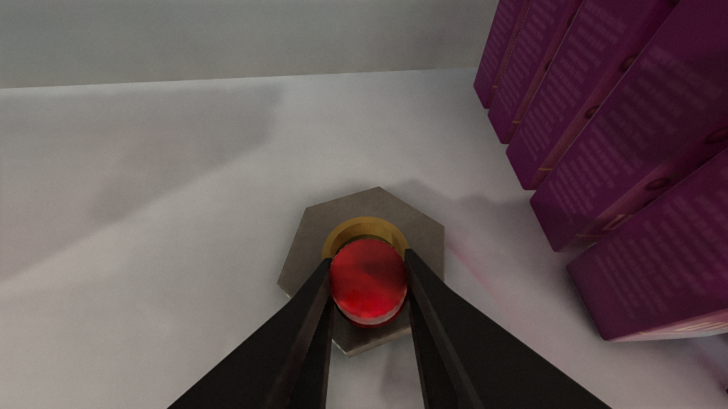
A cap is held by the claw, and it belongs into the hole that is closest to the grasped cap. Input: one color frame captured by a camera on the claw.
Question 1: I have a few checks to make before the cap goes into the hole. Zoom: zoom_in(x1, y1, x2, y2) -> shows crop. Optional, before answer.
zoom_in(260, 119, 550, 409)
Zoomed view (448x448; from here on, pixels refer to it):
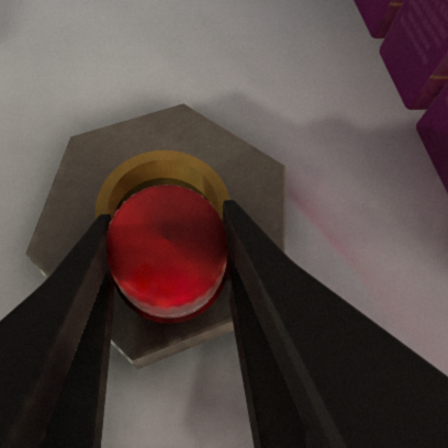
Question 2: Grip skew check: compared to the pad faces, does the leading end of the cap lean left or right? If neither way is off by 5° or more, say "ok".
ok
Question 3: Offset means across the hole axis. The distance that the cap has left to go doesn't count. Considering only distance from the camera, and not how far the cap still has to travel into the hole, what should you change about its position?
Move it farther from the camera
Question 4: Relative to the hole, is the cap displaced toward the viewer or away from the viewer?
Toward the viewer
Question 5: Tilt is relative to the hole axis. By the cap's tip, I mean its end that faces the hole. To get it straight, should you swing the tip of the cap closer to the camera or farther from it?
closer
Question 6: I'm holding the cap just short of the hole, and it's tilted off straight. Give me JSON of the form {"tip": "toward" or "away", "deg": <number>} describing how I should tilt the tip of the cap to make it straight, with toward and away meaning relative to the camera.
{"tip": "toward", "deg": 7}
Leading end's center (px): [169, 260]
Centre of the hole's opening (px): [162, 206]
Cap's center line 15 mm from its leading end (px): [167, 247]
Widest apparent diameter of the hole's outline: 111 px
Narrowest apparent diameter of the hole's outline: 101 px
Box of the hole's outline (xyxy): [107, 159, 218, 261]
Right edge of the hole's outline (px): [218, 203]
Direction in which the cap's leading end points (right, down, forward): [0.04, 0.49, 0.87]
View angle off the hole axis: 26°
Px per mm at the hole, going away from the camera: 2.8
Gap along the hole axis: 7.1 mm
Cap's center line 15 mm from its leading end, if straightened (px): [168, 239]
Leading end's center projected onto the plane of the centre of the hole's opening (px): [169, 268]
